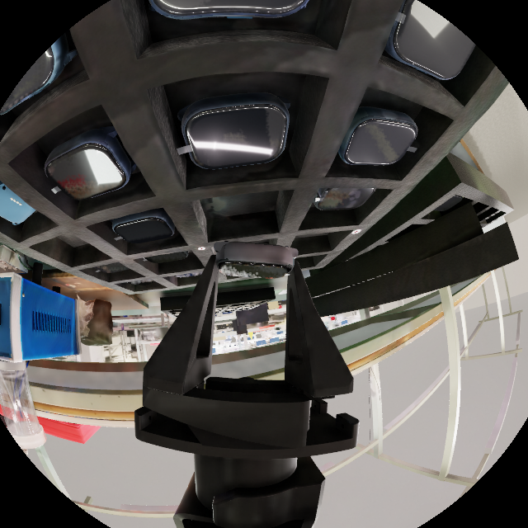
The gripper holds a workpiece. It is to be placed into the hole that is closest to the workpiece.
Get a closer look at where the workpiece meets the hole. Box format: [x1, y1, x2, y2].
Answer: [150, 120, 370, 340]
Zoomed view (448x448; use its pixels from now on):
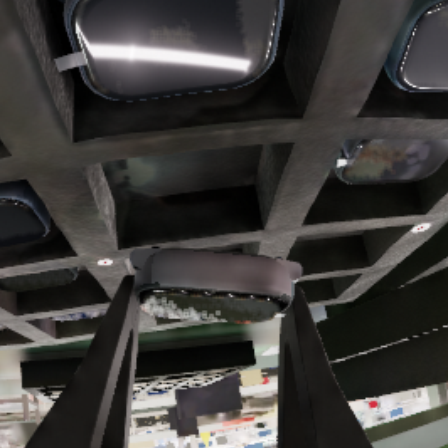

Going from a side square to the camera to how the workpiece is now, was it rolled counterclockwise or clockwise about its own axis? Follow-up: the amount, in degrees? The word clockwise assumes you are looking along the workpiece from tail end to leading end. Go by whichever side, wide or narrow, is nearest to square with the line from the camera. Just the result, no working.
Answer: 5° clockwise

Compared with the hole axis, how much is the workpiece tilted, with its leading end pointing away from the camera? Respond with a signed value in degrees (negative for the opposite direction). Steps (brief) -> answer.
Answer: If it were straight, the workpiece would be seen about 70° from end-on
It's seen about 71° from end-on
Its tail end leans 71 - 70 = 1° farther from the camera, so its leading end points closer to the camera
Final answer: -1

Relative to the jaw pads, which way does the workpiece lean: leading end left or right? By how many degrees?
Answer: 0°

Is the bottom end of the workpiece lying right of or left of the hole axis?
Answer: Right

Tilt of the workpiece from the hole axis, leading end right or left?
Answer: Right
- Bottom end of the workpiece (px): [213, 265]
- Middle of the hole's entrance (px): [189, 203]
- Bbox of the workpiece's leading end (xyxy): [148, 240, 289, 284]
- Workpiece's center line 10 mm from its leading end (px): [211, 296]
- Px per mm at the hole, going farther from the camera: 1.5
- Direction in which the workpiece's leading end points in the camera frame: [0.04, -0.96, 0.27]
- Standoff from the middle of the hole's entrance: 22.4 mm
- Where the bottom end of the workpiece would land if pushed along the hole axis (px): [203, 201]
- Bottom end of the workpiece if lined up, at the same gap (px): [199, 267]
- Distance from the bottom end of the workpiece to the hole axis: 4.4 mm
